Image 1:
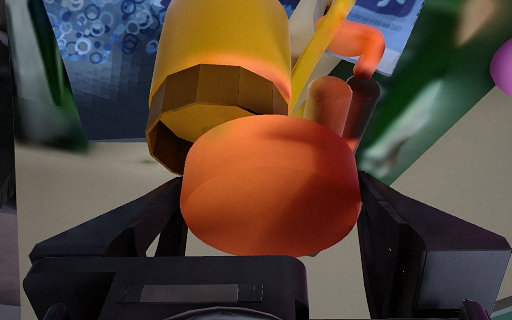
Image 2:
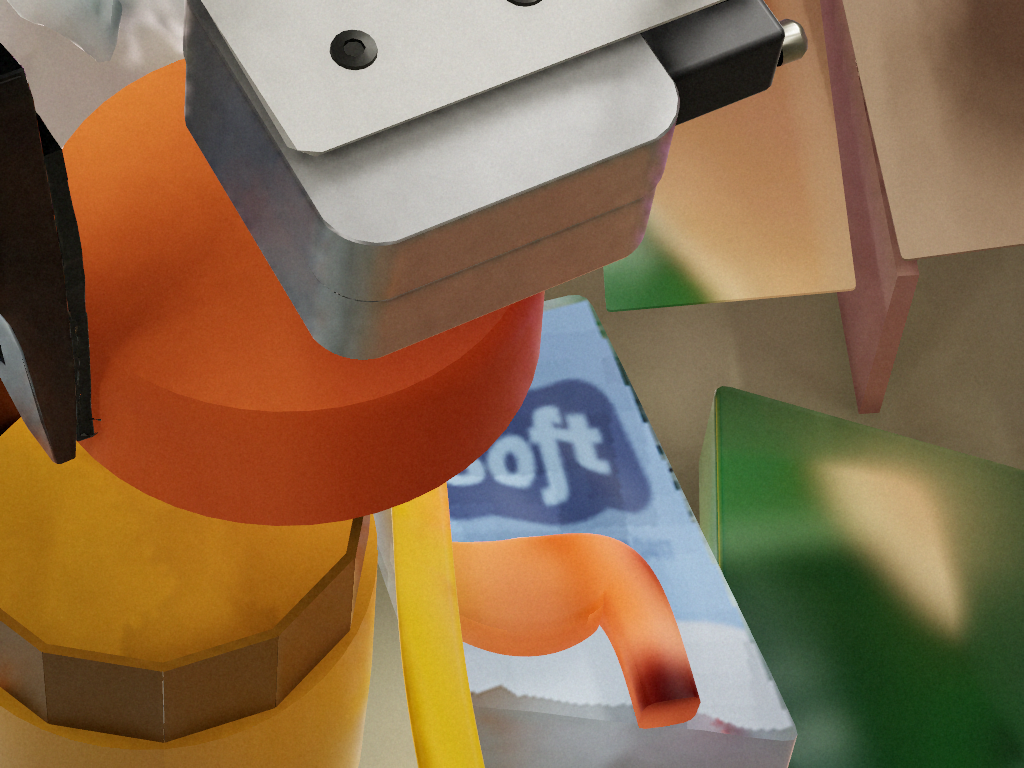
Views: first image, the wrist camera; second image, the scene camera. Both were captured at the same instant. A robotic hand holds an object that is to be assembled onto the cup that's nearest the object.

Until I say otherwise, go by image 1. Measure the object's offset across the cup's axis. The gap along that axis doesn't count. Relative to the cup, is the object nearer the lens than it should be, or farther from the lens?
Nearer

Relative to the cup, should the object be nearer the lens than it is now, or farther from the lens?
Farther

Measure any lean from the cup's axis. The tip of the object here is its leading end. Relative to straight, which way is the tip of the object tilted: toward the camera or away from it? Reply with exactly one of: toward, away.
away

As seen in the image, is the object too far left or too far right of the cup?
Too far right

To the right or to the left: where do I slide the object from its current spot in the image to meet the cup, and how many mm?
To the left, 23.3 mm

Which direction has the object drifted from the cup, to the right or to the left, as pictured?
It has drifted to the right.
